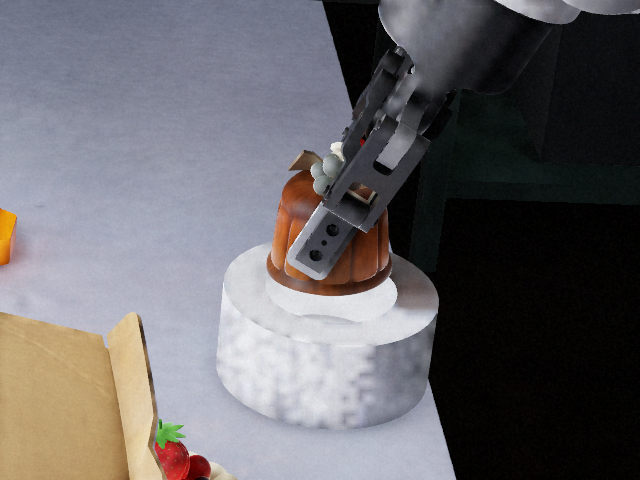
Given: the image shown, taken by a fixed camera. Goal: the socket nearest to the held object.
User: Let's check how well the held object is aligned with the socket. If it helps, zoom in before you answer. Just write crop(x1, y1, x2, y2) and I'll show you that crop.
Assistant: crop(200, 120, 460, 380)
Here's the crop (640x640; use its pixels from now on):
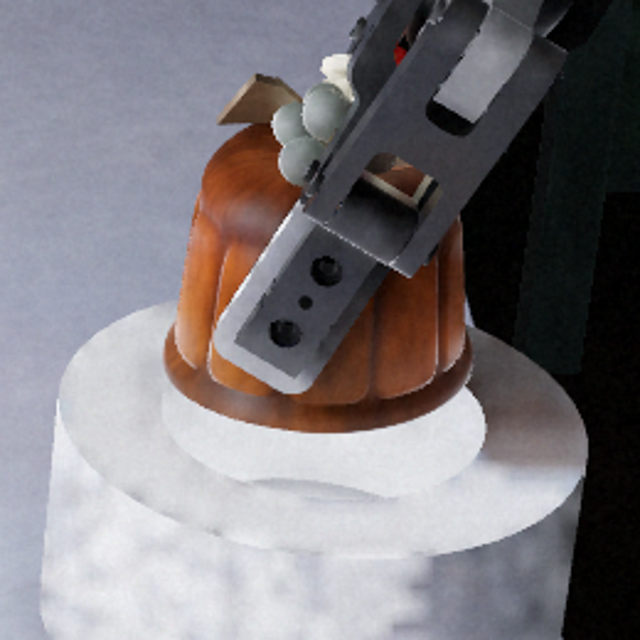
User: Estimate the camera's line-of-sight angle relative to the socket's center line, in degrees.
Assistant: 60
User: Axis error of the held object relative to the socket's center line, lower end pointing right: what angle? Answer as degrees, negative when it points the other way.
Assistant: 4
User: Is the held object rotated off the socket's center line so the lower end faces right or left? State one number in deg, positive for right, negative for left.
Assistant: 4
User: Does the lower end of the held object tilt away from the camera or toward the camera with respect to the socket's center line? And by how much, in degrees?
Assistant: 1° toward
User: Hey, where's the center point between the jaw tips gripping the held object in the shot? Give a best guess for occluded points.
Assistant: (284, 287)
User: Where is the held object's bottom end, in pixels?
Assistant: (317, 364)
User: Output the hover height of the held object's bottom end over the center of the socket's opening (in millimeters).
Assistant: 2.9
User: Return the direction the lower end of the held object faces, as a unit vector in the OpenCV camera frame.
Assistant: [-0.04, 0.89, 0.46]
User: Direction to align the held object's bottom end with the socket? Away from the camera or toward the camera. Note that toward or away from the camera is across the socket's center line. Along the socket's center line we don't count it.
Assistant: Toward
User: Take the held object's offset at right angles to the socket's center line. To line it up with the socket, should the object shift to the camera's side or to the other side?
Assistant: the camera's side
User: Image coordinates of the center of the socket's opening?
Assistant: (324, 415)
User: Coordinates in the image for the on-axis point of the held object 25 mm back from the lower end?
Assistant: (322, 255)
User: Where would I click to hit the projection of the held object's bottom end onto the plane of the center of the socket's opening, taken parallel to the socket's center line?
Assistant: (316, 377)
